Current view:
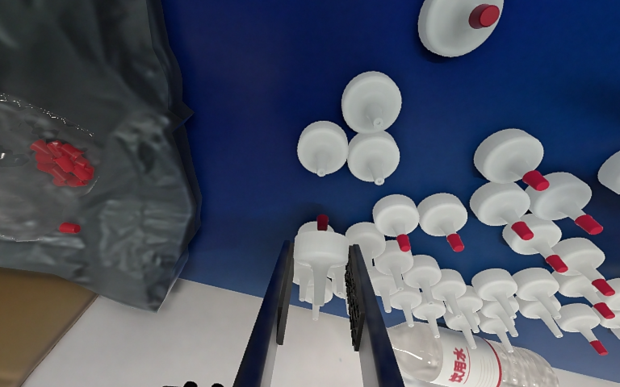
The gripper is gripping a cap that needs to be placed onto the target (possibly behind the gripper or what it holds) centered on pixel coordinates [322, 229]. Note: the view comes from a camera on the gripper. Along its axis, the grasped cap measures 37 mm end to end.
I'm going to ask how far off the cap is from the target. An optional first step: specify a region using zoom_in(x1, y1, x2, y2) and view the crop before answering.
zoom_in(270, 200, 370, 300)
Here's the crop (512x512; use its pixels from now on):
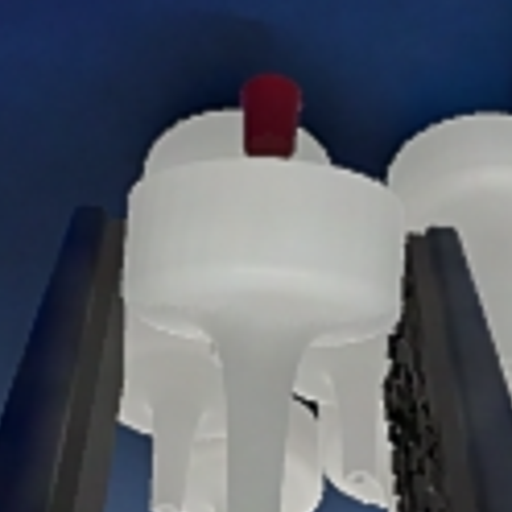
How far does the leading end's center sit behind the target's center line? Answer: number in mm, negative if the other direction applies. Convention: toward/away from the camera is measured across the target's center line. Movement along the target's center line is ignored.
0
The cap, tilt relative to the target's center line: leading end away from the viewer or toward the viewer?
toward
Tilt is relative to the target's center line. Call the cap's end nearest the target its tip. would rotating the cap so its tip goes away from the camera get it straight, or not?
yes
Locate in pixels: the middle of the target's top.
[268, 150]
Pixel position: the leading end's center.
[265, 205]
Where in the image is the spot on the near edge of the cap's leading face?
[268, 157]
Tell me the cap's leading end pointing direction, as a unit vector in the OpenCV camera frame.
[0.06, -0.87, 0.48]
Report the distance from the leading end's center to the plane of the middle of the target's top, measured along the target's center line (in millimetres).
10 mm
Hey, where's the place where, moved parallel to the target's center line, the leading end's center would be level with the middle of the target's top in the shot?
[268, 149]
